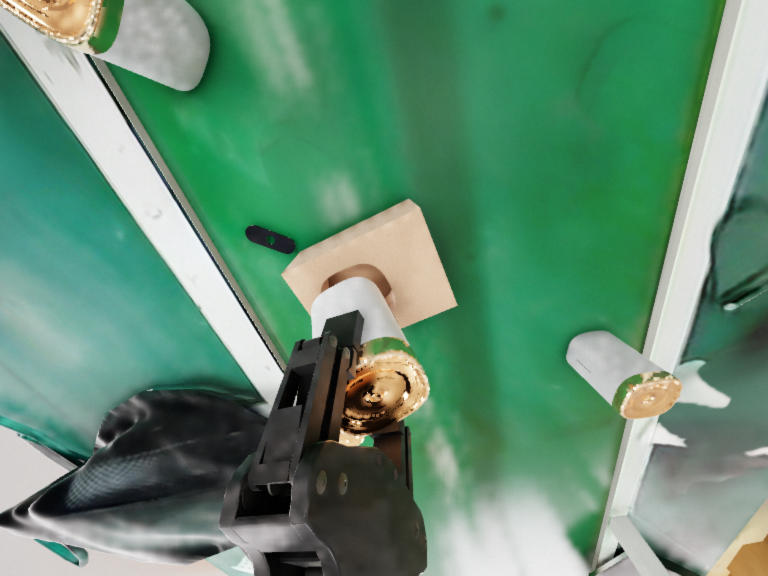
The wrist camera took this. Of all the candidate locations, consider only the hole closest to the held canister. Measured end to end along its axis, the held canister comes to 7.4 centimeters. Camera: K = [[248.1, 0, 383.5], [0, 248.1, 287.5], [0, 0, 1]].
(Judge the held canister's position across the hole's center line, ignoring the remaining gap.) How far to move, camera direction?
1.7 mm toward the camera.
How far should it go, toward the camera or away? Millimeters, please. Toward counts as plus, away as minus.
+1.7 mm
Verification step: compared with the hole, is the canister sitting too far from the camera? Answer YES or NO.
YES
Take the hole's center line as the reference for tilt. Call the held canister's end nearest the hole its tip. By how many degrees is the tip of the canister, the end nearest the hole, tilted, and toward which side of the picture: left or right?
14° to the left
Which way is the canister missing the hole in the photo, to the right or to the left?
It's missing it to the left.
